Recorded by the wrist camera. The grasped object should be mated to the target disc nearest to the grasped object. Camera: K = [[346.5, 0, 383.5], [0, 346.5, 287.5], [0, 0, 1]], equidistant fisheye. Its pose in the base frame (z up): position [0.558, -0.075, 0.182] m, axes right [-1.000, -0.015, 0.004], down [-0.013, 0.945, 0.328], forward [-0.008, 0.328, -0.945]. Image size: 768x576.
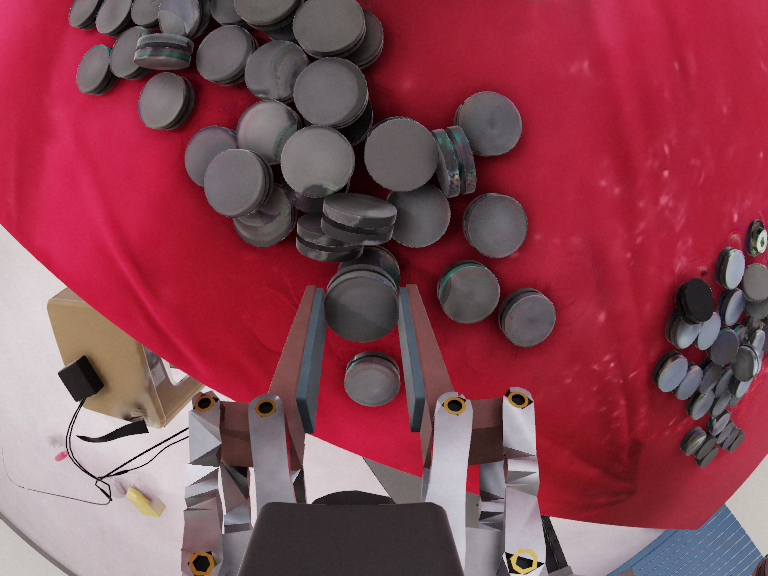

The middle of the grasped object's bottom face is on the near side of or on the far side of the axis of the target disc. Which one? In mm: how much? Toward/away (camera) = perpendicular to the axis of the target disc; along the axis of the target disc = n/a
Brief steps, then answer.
Leading end at [361, 297], target disc at [368, 280]
Gap along the axis ≈ 20.0 mm
Pushed straight on, it lands at [364, 283]
Its miss has a component of 3.4 px to the far side
Scale that way ≈ 1.86 px/mm
Offset = 3.4 / 1.86 = 1.8 mm
=> 1.8 mm to the far side
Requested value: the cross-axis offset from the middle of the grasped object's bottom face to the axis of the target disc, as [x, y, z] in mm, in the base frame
[-2.1, -1.6, 0.0]
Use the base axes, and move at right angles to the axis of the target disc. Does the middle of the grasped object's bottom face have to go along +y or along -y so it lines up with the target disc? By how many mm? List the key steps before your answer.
Move right ≈ 1.8 mm, along [-0.99, 0.14, 0.00]
Move to the far side ≈ -1.9 mm, along [0.14, 0.99, 0.00]
y: 1.8 × 0.14 + -1.9 × 0.99 = -1.6 mm
=> 1.6 mm -y
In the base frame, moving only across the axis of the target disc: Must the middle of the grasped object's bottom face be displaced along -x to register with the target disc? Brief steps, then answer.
Move right ≈ 1.8 mm, along [-0.99, 0.14, 0.00]
Move to the far side ≈ -1.9 mm, along [0.14, 0.99, 0.00]
x: 1.8 × -0.99 + -1.9 × 0.14 = -2.0 mm
=> Yes
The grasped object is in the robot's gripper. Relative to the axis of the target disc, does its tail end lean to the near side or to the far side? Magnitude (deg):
6° to the far side
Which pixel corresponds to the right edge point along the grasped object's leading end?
[397, 301]
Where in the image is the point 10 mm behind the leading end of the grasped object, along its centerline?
[361, 307]
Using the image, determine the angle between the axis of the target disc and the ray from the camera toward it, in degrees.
18
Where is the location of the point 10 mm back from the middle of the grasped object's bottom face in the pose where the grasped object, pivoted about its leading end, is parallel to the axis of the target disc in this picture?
[360, 305]
